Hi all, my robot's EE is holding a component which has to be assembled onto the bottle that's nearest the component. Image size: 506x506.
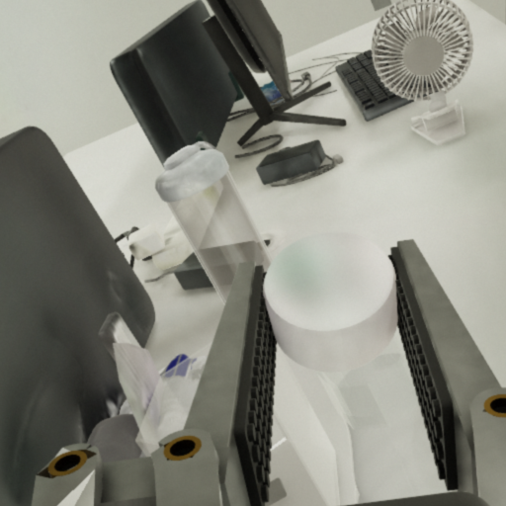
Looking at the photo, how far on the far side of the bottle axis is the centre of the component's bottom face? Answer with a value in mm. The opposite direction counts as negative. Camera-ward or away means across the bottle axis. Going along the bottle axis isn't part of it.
1.1
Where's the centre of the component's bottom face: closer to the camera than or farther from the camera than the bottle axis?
farther
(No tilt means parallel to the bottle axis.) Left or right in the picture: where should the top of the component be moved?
Left
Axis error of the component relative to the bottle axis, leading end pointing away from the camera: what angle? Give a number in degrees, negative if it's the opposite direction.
24
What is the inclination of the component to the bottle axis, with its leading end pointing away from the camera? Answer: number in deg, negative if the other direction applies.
24
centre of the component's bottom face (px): (335, 323)
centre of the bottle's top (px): (362, 354)
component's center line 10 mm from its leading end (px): (331, 299)
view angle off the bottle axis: 57°
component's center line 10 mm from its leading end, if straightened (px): (321, 293)
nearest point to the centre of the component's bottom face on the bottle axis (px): (346, 320)
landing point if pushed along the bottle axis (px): (352, 357)
